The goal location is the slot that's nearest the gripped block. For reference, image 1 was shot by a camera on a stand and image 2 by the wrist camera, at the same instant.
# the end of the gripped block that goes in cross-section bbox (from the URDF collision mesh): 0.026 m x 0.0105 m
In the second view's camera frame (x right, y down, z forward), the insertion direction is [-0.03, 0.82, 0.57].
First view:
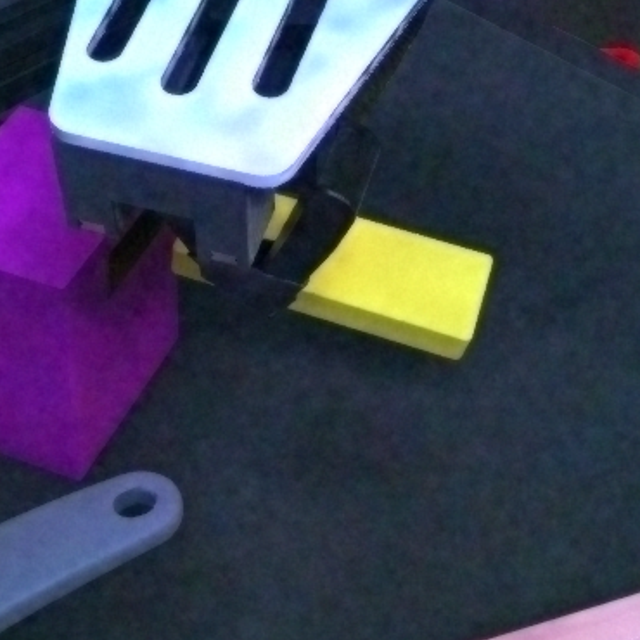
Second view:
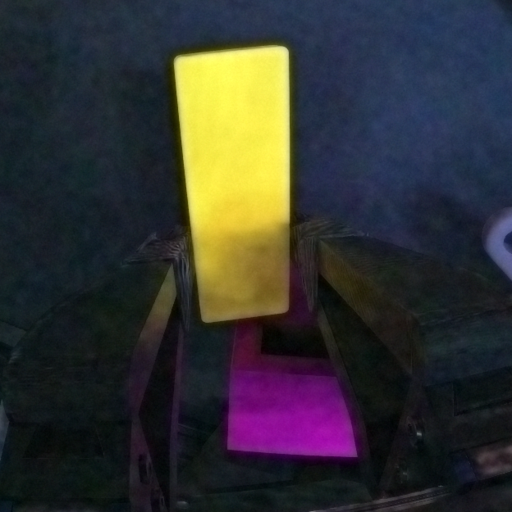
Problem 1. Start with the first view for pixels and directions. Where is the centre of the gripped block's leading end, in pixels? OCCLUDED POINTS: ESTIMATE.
[187, 222]

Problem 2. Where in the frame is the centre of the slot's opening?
[136, 241]

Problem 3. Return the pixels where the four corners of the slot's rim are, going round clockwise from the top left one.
[160, 188], [162, 227], [110, 295], [108, 256]

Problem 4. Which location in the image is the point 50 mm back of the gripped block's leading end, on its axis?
[376, 278]

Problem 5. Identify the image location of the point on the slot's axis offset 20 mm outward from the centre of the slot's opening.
[211, 264]

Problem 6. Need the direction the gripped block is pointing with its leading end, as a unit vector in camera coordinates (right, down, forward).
[-0.95, -0.29, 0.14]

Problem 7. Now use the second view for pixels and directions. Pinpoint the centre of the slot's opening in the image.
[308, 341]

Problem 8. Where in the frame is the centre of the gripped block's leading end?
[243, 309]

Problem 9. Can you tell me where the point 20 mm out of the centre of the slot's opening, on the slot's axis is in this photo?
[317, 291]

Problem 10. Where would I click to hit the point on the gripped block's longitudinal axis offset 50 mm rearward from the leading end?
[234, 151]

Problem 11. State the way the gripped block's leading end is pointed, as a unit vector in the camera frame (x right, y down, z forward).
[0.06, 0.88, 0.48]

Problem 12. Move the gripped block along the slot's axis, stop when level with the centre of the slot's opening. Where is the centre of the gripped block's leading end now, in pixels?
[243, 319]

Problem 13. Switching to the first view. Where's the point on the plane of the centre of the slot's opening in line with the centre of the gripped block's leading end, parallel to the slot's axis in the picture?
[172, 217]

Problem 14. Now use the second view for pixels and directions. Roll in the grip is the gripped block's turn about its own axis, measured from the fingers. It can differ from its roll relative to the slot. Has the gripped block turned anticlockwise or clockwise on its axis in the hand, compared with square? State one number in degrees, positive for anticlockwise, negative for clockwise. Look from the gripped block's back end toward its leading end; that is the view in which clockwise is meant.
3

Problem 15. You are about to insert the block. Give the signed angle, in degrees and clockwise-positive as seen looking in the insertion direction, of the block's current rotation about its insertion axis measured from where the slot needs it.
-12°

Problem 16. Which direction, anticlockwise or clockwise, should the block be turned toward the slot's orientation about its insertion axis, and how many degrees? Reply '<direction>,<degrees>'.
clockwise,12

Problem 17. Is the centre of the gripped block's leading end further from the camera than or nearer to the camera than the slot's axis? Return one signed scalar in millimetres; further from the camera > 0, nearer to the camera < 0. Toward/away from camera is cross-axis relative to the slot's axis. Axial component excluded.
6.5

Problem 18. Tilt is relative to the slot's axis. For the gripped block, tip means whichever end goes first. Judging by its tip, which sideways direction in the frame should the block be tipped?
Left

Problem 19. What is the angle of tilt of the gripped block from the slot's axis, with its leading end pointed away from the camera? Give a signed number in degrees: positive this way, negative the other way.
-5

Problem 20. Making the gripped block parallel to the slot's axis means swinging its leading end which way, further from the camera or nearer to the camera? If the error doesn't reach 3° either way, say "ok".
further

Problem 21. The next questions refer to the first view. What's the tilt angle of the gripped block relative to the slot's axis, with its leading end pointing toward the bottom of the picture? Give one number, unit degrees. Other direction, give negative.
0
